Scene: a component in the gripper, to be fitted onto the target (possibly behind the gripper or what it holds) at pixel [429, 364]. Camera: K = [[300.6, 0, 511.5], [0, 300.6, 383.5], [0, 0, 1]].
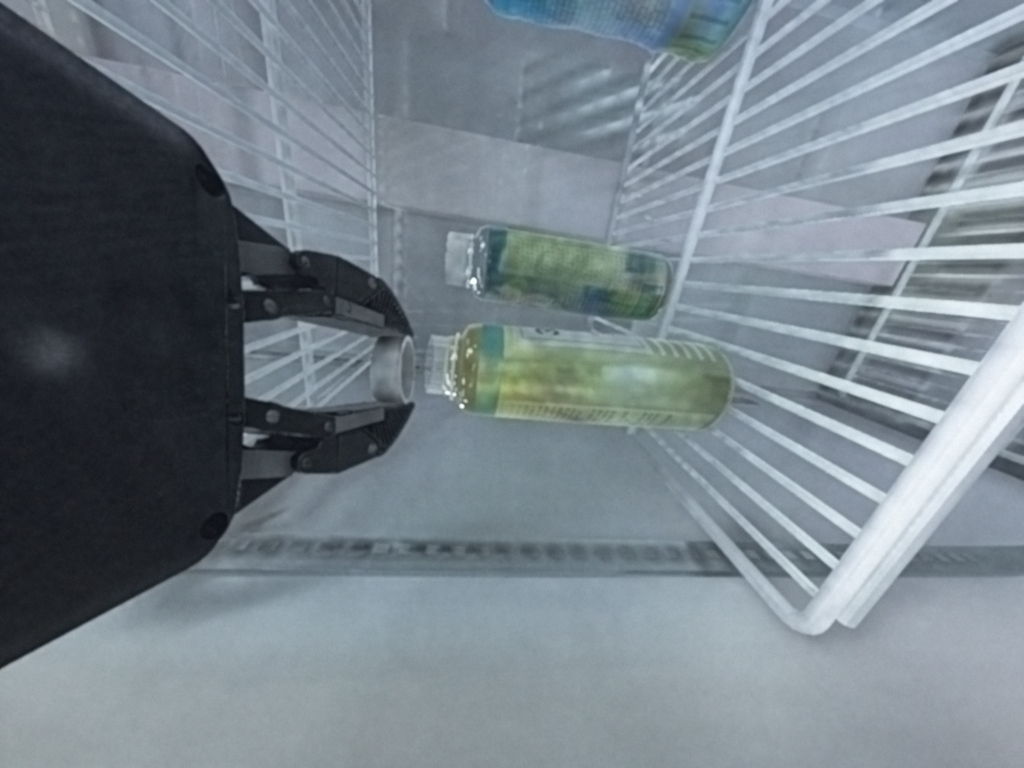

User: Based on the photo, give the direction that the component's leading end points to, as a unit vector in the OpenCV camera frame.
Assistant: [0.99, 0.03, 0.13]
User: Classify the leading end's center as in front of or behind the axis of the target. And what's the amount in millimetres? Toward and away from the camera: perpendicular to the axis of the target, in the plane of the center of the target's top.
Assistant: Can't tell exactly from this view: somewhere between 11.0 mm in front and 6.0 mm behind. A closer look or another angle would help.
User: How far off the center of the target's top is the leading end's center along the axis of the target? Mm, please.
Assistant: 12.2 mm
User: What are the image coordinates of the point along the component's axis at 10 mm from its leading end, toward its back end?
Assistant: (390, 369)
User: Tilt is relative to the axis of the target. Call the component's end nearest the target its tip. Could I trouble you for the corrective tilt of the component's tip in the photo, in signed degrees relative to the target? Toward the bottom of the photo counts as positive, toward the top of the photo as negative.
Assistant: +3.4°
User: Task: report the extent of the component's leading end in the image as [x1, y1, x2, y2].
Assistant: [400, 336, 414, 403]
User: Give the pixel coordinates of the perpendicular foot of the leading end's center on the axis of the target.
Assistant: (408, 361)
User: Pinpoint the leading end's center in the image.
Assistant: (408, 370)
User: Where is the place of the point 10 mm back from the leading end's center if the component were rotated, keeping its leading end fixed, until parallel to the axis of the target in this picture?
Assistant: (390, 368)
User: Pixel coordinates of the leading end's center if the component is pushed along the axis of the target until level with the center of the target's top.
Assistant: (429, 372)
